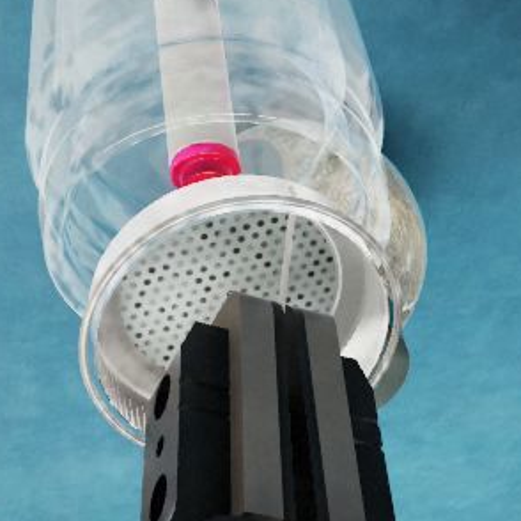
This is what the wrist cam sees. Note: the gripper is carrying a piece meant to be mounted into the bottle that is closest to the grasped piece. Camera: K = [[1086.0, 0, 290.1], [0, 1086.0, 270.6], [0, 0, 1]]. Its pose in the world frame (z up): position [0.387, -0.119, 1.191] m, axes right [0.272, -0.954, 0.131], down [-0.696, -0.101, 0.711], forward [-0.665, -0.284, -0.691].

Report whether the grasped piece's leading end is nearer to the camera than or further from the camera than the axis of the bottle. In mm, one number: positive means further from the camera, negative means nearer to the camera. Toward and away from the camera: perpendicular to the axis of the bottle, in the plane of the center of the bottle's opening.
+0.6

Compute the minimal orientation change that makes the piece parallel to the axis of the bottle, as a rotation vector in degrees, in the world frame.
[-3, -13, 0]

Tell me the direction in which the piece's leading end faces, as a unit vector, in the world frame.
[-0.23, 0.05, -0.97]

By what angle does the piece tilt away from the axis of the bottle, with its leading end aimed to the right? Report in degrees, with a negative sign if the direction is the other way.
-6.6

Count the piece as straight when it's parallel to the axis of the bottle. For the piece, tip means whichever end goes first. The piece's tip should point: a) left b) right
b

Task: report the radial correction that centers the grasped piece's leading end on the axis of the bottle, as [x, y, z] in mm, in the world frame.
[0.4, 0.7, 0.0]

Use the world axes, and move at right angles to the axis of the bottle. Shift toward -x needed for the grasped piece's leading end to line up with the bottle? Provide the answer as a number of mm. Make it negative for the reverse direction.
-0.4

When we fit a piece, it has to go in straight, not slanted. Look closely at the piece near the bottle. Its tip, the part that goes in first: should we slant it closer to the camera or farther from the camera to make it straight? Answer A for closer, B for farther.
A

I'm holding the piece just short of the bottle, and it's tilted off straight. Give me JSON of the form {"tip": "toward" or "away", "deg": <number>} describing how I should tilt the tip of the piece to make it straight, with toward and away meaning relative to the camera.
{"tip": "toward", "deg": 11.6}

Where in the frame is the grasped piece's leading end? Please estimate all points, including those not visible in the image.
[229, 292]

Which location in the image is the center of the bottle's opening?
[221, 248]

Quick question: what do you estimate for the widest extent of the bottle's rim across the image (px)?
316 px

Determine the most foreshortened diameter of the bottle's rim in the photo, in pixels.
224 px

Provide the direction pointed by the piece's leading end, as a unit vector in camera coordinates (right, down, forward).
[-0.23, -0.54, 0.81]

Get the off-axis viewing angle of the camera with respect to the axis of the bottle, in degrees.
44.6°

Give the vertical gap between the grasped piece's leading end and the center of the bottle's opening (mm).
9.9 mm

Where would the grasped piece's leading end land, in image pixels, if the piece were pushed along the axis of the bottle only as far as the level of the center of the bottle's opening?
[224, 250]
